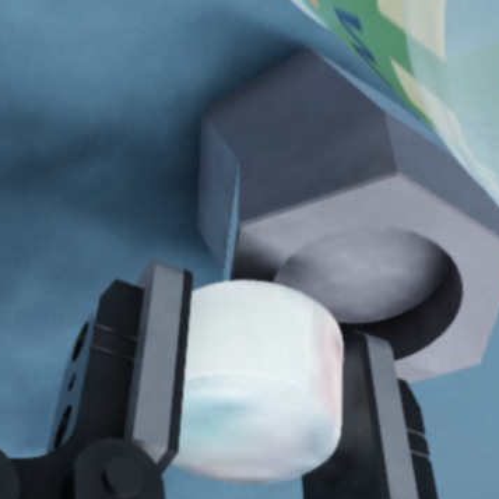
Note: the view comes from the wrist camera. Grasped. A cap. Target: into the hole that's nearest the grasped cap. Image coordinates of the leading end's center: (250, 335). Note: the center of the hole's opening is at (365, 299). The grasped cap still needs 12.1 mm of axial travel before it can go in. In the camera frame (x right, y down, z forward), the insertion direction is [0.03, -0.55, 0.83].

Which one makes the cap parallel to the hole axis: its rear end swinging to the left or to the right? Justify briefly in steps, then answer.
Leading end at (250, 335)
10 mm back along its center line: (247, 384)
If it were straight, that would be at (250, 380)
The difference has a component of 3.8 px to the left
At about 6.01 px/mm, that's 3.8 / 6.01 = 0.6 mm
Its rear end leans asin(0.6 / 10) = 3° that way, so its leading end points to the right
Answer: right

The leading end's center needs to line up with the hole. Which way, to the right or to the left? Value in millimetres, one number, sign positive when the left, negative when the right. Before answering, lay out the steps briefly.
Leading end at (250, 335), hole at (365, 299)
Gap along the axis ≈ 12.1 mm
Pushed straight in, it lands at (250, 287)
Its miss has a component of 113.5 px to the left
Scale that way ≈ 5.39 px/mm
Offset = 113.5 / 5.39 = 21.1 mm
Answer: -21.1

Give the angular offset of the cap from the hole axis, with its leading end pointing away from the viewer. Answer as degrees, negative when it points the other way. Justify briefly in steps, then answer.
If it were straight, the cap would be seen about 46° from end-on
It's seen about 53° from end-on
Its rear end leans 53 - 46 = 7° away from the viewer, so its leading end points toward the viewer
Answer: -7

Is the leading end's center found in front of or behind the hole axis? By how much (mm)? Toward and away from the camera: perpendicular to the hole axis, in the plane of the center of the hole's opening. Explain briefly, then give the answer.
Leading end at (250, 335), hole at (365, 299)
Gap along the axis ≈ 12.1 mm
Pushed straight in, it lands at (250, 287)
Its miss has a component of 18.9 px toward the viewer
Scale that way ≈ 3.94 px/mm
Offset = 18.9 / 3.94 = 4.8 mm
Answer: in front, 4.8 mm

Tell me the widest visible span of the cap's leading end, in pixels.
182 px

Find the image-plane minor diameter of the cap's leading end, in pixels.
111 px

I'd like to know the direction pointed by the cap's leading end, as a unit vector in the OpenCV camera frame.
[0.08, -0.65, 0.76]
